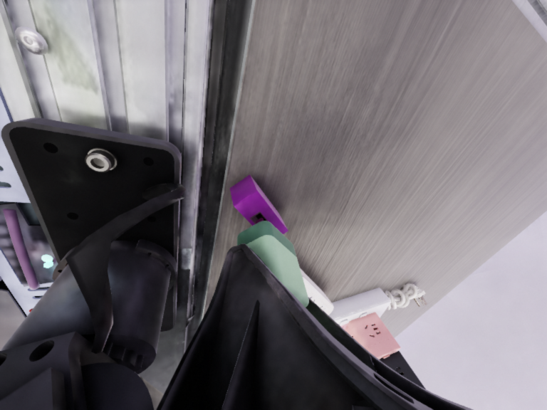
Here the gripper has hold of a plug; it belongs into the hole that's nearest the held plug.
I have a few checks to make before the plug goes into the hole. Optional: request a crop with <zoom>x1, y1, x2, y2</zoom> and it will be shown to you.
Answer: <zoom>210, 190, 310, 290</zoom>
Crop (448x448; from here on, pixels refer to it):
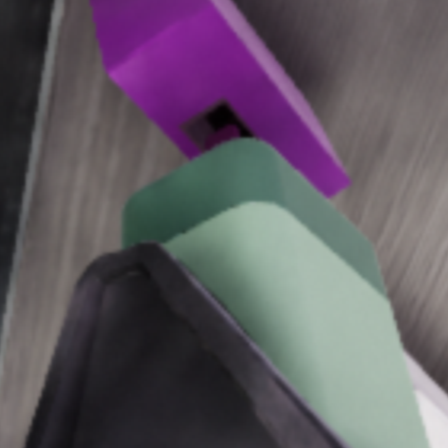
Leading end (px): (241, 151)
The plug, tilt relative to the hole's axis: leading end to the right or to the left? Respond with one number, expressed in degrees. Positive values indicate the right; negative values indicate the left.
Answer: +9
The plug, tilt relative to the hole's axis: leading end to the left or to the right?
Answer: Right
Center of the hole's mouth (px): (228, 142)
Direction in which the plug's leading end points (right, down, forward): [-0.16, -0.66, 0.74]
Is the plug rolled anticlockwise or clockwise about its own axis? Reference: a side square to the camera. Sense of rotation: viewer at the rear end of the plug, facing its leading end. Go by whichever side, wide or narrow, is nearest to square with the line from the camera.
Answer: Anticlockwise
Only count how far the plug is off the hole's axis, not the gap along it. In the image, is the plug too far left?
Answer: No
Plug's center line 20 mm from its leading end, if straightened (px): (273, 231)
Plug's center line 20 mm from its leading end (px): (256, 244)
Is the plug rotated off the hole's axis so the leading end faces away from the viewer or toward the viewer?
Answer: Toward
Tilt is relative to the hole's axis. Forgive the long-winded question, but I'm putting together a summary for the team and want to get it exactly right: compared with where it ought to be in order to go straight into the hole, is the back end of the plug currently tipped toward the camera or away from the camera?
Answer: Away
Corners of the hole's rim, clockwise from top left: (184, 128), (224, 102), (269, 156), (232, 180)
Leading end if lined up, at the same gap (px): (233, 154)
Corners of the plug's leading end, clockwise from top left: (203, 138), (233, 121), (277, 163), (249, 179)
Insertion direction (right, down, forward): [-0.29, -0.54, 0.79]
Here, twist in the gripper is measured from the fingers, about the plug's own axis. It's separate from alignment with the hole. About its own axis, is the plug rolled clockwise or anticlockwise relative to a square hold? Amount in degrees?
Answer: 1 degree anticlockwise
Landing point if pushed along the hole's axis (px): (236, 139)
